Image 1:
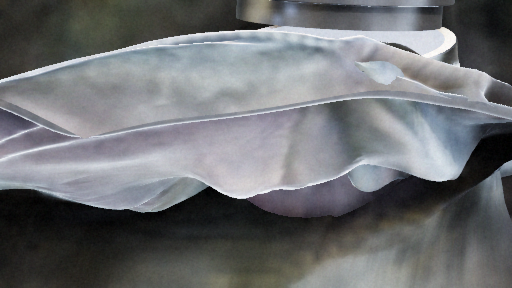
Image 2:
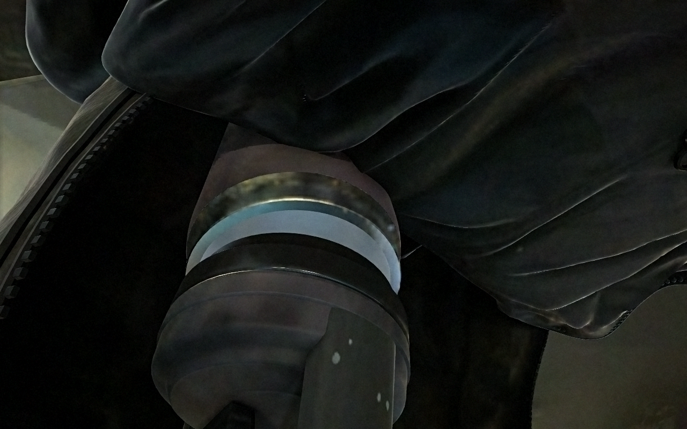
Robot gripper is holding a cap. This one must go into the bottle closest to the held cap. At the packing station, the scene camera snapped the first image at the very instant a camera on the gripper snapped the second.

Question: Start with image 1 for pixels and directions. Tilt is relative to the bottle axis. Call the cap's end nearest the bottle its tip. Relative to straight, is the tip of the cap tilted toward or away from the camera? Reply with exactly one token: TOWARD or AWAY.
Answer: TOWARD

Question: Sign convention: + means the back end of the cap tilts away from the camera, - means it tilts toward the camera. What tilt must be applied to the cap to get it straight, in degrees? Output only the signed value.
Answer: -8.5

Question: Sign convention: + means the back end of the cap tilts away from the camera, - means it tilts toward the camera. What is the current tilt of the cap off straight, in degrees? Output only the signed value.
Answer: +8.5

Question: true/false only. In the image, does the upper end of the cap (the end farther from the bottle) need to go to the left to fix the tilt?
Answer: true

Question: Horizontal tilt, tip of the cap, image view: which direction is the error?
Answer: Left

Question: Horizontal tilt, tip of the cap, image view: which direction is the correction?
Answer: Right

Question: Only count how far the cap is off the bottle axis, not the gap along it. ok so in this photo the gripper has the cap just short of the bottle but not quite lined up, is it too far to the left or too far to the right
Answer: too far to the left
